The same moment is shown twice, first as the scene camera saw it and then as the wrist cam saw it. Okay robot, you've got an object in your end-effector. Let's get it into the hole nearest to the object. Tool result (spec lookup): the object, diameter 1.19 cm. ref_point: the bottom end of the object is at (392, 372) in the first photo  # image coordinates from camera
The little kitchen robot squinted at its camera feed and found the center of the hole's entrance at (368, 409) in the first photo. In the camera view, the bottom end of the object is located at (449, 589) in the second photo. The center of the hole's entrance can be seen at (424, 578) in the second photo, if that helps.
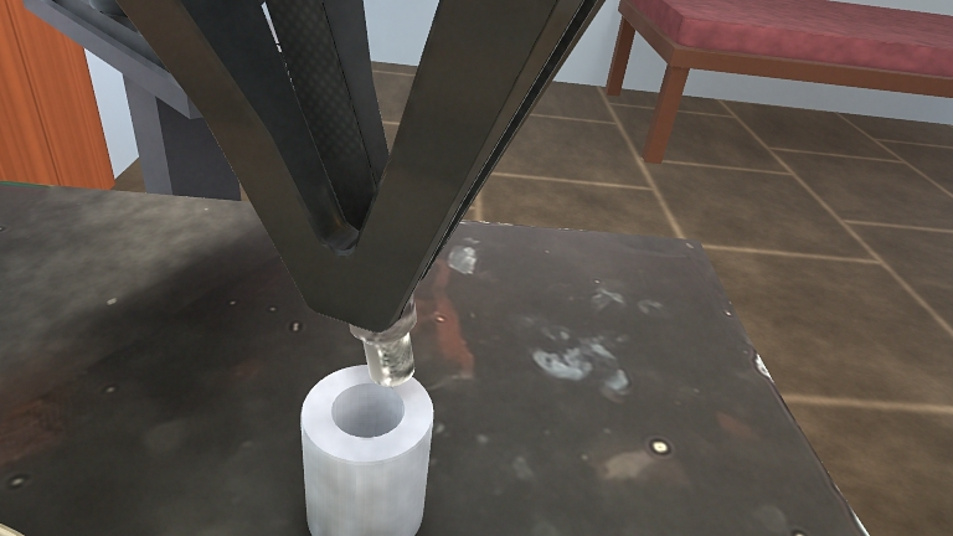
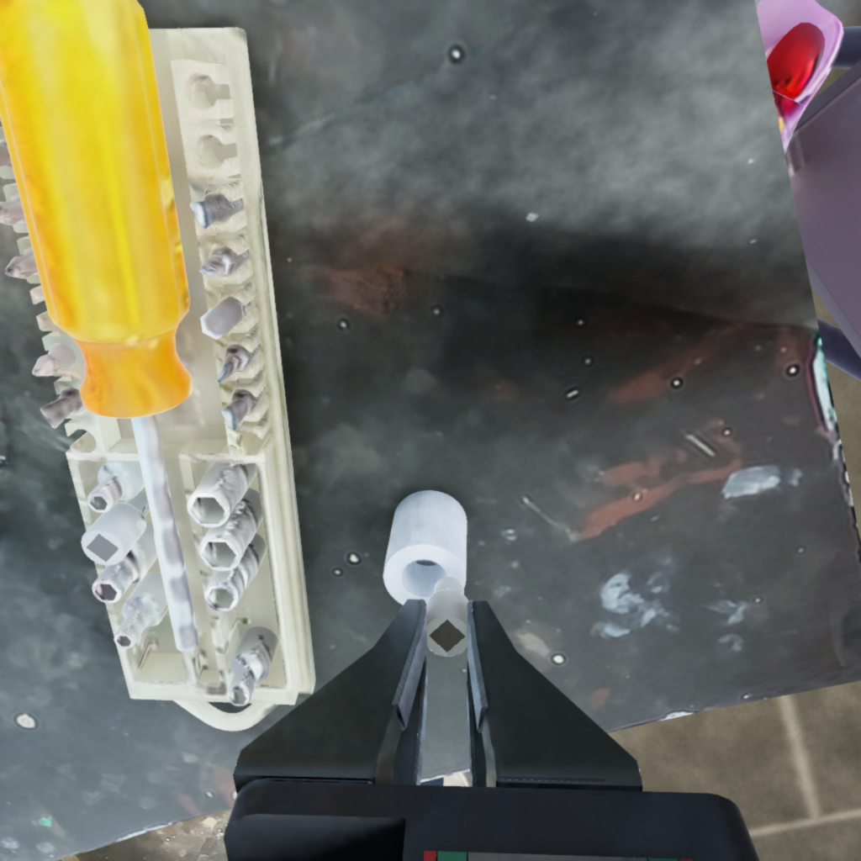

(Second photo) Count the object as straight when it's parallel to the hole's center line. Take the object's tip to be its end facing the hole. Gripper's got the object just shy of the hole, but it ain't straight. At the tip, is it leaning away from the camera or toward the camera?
Away
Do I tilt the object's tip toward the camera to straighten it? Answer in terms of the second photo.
Yes.
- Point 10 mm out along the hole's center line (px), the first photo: (369, 368)
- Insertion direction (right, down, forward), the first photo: [-0.11, 0.82, 0.55]
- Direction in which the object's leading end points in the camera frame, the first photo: [0.08, 0.87, 0.48]
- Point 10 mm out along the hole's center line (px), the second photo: (421, 601)
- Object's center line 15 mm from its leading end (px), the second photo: (447, 616)
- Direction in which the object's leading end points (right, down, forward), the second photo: [0.05, -0.23, 0.97]
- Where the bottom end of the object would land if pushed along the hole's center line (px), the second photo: (449, 582)
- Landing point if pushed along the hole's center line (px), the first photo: (391, 385)
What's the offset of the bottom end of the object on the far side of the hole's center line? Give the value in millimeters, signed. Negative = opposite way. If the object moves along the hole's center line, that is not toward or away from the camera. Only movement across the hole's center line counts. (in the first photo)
6.0
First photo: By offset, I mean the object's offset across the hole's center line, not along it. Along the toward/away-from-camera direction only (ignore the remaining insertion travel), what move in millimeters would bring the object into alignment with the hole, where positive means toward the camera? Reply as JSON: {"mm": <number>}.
{"mm": 6.0}
